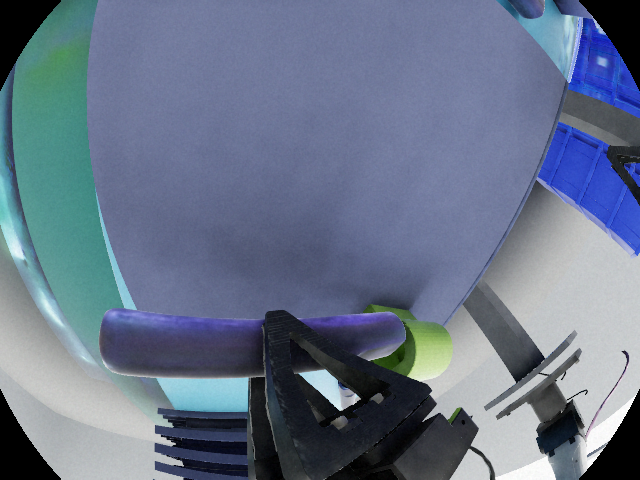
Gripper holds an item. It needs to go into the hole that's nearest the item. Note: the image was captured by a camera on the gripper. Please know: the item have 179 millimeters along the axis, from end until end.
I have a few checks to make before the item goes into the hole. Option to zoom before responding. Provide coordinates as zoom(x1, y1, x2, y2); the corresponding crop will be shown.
zoom(260, 210, 490, 440)
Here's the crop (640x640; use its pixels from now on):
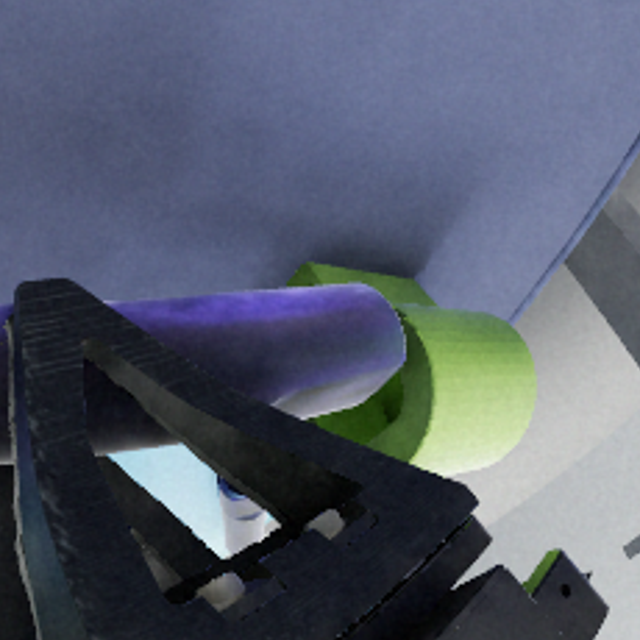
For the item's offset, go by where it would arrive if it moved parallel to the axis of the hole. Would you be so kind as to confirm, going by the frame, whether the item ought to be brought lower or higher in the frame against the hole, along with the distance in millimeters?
Lower, 14.2 mm
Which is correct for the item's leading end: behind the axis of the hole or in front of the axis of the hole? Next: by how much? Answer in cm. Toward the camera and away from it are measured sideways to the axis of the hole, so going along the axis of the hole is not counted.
in front, 0.52 cm
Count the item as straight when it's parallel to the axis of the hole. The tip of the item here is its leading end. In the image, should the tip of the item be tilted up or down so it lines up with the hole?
down
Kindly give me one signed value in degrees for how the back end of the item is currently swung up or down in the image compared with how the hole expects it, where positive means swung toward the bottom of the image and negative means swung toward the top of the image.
+9.6°
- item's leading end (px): (359, 344)
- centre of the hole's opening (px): (354, 395)
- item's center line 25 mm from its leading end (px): (291, 356)
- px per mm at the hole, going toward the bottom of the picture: 3.5
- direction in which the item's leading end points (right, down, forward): [0.85, 0.13, 0.51]
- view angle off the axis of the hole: 42.1°
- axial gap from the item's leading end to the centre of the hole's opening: 0.52 cm
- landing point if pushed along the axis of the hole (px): (371, 345)
